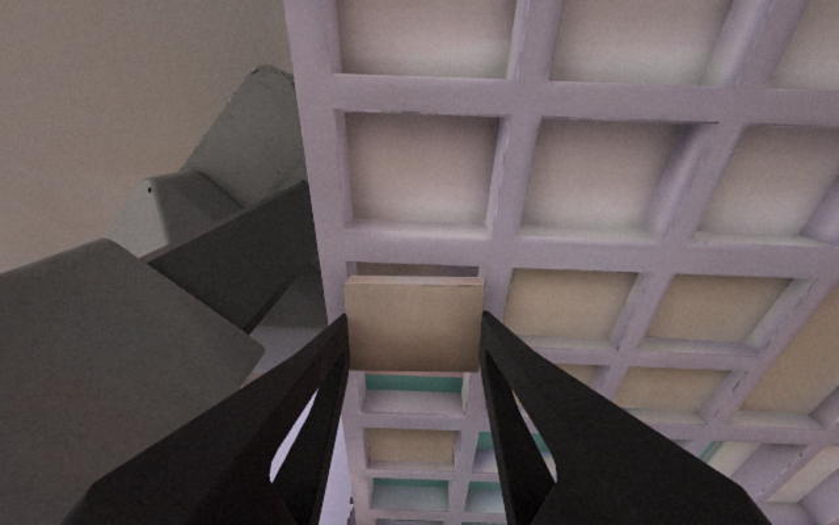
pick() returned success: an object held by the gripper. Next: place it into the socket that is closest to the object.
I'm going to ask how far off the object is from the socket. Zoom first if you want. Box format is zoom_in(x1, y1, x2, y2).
zoom_in(310, 160, 540, 390)
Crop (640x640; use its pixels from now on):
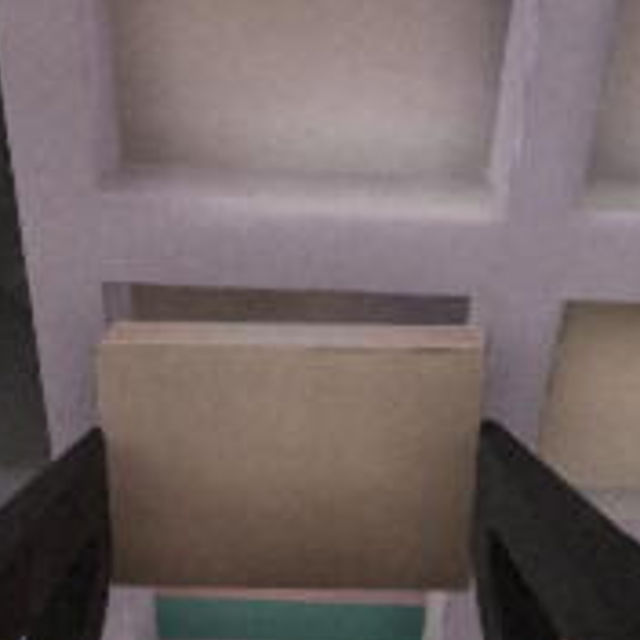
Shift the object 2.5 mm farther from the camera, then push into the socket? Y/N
No. That move goes the wrong way. Swing the object's rear end 11° farther from the camera, pivoting on its leading end. Shift the object 2.5 mm closer to the camera. Then push it straight in.
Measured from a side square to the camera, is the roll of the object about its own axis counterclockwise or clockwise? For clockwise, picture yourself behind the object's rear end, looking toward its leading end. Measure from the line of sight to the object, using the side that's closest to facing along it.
counterclockwise
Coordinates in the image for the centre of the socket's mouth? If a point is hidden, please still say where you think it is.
[295, 408]
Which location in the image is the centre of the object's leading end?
[292, 441]
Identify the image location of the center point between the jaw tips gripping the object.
[291, 457]
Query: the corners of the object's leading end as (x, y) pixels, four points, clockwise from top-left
[113, 321], [473, 325], [458, 552], [127, 547]
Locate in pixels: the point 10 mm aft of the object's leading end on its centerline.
[290, 474]
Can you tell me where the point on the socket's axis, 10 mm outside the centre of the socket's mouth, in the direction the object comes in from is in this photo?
[293, 449]
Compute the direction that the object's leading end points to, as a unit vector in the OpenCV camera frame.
[0.01, -0.26, 0.97]
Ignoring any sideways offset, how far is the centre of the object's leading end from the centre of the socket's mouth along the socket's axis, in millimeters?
5.0 mm
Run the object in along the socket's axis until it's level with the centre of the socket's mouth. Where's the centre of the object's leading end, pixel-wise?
[294, 421]
